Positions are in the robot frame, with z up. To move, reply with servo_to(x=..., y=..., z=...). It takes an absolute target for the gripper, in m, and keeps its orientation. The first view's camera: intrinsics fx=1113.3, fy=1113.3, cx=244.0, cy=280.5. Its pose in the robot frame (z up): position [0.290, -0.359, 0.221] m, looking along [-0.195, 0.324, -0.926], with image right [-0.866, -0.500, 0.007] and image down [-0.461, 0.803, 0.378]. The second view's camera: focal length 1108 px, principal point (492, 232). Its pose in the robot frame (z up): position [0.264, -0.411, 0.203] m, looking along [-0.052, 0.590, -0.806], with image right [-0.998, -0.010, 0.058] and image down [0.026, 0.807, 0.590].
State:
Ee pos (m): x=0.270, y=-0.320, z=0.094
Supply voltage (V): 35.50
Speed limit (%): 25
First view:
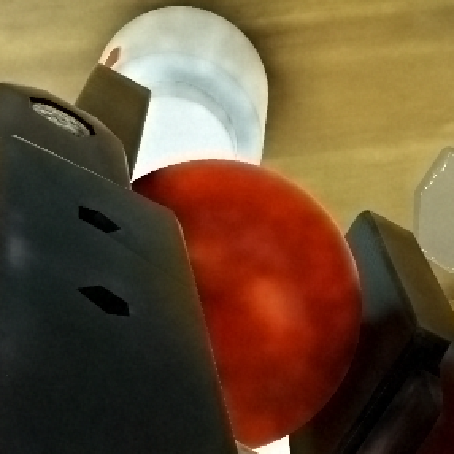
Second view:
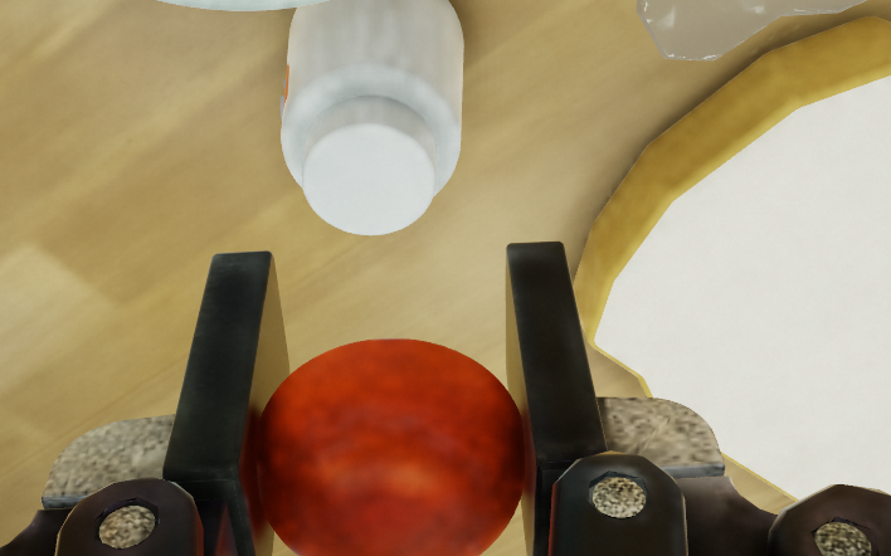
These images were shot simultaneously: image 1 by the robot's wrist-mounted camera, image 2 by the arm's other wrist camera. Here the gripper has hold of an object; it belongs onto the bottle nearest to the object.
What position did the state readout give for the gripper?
x=0.270, y=-0.320, z=0.094
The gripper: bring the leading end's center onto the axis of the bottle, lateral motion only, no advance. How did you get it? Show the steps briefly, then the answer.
Now at x=0.270, y=-0.320, z=0.094
Move by x=0.005, y=0.008, z=0.000
x: 0.270 + 0.005 = 0.275
y: -0.320 + 0.008 = -0.312
z: 0.094 + 0.000 = 0.094
Answer: servo_to(x=0.275, y=-0.312, z=0.094)
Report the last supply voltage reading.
35.50 V
